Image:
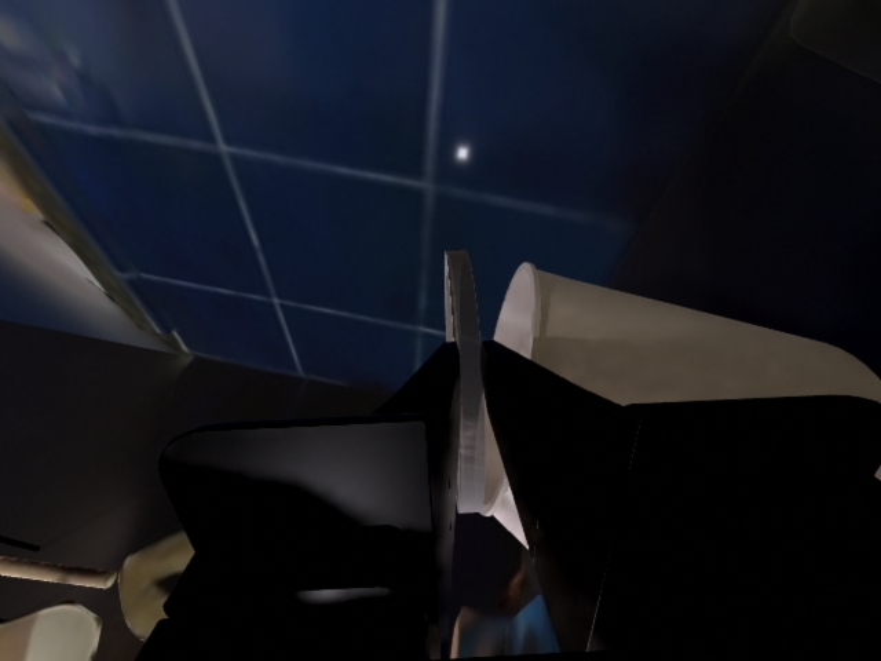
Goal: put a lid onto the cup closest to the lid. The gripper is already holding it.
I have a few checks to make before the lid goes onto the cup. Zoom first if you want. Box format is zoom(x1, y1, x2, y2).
zoom(220, 220, 640, 640)
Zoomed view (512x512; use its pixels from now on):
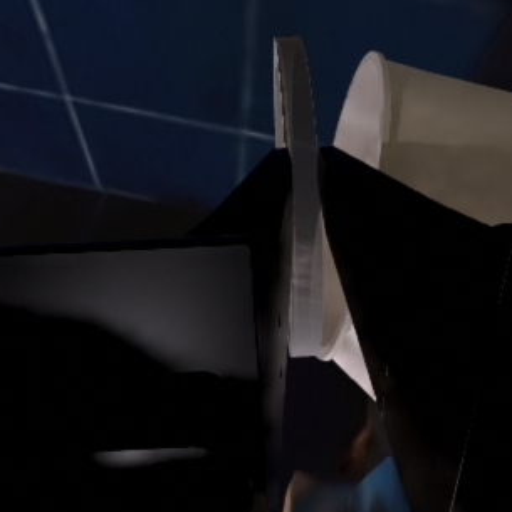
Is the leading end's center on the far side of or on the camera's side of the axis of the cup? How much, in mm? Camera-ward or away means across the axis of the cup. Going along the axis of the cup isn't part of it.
Can't tell exactly from this view: somewhere between 12.0 mm to the camera's side and 5.0 mm to the far side. I'd look again from closer, or from another side.
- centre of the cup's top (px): x=339, y=197
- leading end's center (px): x=303, y=189
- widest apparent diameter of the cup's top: 312 px
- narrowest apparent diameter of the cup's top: 52 px
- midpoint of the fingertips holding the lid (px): x=300, y=167
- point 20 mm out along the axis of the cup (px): x=287, y=187
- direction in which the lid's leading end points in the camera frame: [1.00, -0.05, 0.01]
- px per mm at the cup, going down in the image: 2.6
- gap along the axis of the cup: 14.1 mm
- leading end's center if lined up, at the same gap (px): x=302, y=190
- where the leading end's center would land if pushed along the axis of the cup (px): x=339, y=196
